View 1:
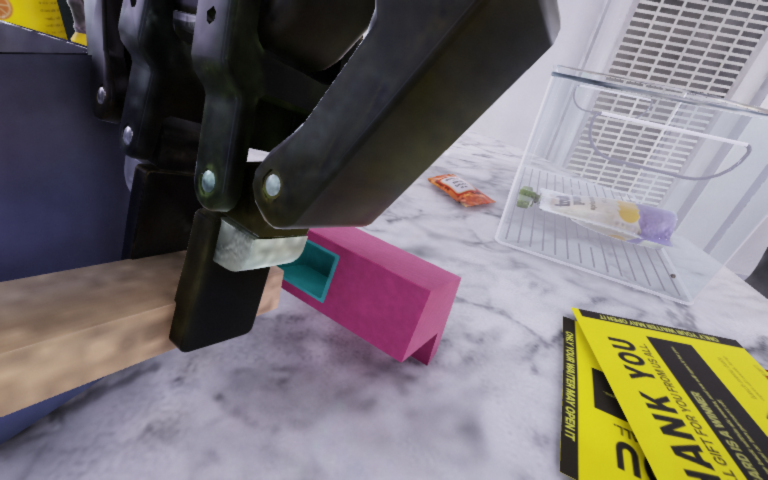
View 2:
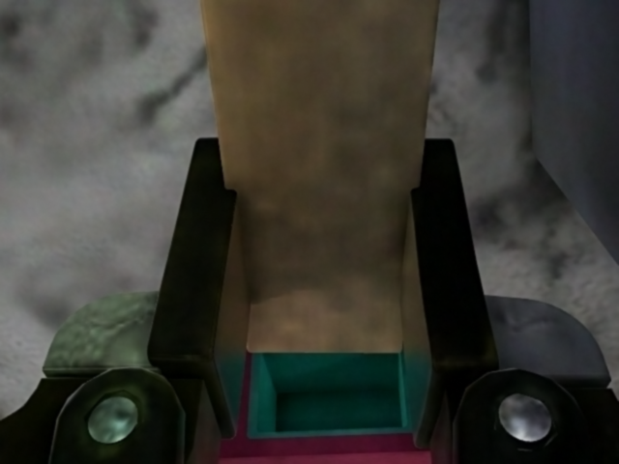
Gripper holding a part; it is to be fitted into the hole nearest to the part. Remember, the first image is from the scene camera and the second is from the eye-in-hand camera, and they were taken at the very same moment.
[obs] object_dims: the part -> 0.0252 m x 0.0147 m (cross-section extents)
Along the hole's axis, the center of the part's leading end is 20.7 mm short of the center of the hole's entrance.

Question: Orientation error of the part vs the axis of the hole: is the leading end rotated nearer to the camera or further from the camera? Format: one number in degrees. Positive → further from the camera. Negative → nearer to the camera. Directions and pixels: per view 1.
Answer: -10

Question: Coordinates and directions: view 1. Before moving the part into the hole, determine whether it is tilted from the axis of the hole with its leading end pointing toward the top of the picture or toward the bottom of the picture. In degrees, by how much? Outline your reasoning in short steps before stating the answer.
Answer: Leading end at (257, 272)
50 mm back along its center line: (72, 324)
If it were straight, that would be at (82, 294)
The difference has a component of 29.8 px toward the bottom of the picture
At about 4.48 px/mm, that's 29.8 / 4.48 = 6.7 mm
Its tail end leans asin(6.7 / 50) = 8° that way, so its leading end points toward the top of the picture
So: 8° up

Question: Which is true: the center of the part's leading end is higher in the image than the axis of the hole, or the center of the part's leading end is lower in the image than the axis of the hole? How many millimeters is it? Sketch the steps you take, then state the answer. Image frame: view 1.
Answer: Leading end at (257, 272), hole at (300, 262)
Gap along the axis ≈ 20.7 mm
Pushed straight in, it lands at (297, 267)
Its miss has a component of 4.6 px toward the bottom of the picture
Scale that way ≈ 2.52 px/mm
Offset = 4.6 / 2.52 = 1.8 mm
So: 1.8 mm lower

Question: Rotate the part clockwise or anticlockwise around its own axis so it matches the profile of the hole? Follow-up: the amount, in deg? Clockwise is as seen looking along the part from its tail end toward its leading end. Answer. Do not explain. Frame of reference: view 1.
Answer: 1° anticlockwise

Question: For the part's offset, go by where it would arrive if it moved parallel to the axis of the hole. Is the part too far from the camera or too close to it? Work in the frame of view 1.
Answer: Too far from the camera, by 1.8 mm.

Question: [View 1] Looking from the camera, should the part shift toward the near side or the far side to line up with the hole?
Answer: Near side
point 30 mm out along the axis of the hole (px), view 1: (239, 269)
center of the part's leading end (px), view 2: (324, 320)
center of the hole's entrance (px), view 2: (330, 385)
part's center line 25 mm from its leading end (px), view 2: (322, 205)
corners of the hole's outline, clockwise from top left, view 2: (260, 348), (399, 341), (407, 426), (256, 432)
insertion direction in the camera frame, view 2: [0.11, 0.61, 0.78]
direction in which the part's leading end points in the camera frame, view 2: [0.02, 0.76, 0.65]
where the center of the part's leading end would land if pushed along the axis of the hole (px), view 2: (333, 373)

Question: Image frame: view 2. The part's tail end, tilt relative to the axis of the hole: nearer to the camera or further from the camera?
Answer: further

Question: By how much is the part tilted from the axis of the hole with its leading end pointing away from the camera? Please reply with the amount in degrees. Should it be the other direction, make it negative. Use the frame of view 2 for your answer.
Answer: -11
